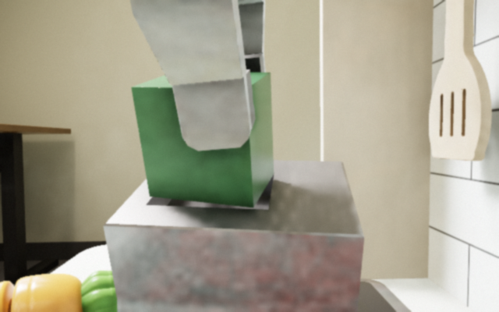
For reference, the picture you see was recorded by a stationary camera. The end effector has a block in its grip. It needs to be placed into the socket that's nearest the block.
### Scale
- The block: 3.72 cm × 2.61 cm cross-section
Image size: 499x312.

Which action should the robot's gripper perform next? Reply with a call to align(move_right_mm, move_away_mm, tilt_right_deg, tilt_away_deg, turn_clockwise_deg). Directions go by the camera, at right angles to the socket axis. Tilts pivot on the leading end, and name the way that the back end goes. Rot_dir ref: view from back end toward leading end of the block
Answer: align(0.2, -0.2, 2, 1, -10)
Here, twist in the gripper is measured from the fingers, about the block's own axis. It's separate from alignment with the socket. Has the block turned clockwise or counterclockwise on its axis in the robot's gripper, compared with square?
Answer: clockwise
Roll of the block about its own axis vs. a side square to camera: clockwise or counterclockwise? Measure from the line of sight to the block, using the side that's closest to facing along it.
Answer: clockwise
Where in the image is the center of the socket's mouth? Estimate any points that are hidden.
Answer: (215, 187)
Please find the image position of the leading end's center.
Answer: (214, 184)
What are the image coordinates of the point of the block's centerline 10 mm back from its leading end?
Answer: (211, 158)
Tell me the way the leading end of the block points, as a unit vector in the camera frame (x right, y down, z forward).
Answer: [0.05, 0.93, 0.37]
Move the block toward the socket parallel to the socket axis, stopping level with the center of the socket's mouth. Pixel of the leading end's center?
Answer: (214, 187)
